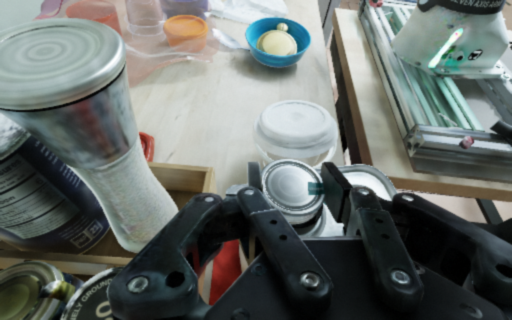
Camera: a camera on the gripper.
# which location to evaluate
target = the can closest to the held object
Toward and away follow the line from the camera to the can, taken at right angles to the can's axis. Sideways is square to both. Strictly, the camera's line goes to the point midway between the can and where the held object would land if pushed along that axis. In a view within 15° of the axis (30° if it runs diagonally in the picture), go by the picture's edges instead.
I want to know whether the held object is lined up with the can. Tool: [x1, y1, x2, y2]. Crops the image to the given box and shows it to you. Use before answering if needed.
[230, 150, 350, 270]
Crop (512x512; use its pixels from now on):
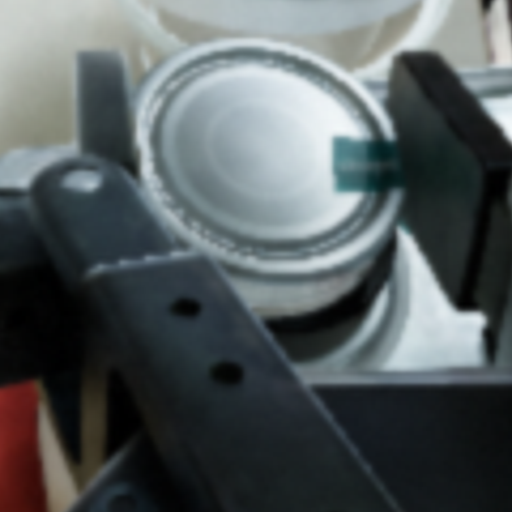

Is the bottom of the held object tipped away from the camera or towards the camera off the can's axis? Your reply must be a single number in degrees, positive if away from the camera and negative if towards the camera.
-3

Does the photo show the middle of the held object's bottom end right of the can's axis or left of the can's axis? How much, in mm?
Left, 5.5 mm

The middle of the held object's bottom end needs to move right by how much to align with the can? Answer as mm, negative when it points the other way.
+5.5

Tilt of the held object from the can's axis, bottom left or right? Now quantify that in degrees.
0°

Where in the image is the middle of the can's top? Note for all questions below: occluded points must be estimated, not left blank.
[276, 217]

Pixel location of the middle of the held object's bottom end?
[247, 193]

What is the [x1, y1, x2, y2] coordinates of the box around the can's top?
[154, 115, 397, 334]

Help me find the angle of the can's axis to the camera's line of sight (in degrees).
31°

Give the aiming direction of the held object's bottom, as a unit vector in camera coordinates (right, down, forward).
[-0.10, 0.63, 0.77]

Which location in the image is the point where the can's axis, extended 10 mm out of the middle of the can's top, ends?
[290, 185]

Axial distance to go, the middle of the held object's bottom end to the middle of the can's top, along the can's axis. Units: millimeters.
3.0 mm

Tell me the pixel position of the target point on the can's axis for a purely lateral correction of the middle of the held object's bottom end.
[280, 208]

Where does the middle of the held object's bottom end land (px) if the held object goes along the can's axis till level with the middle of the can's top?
[244, 203]

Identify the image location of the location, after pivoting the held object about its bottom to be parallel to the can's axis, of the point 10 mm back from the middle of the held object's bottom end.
[259, 160]
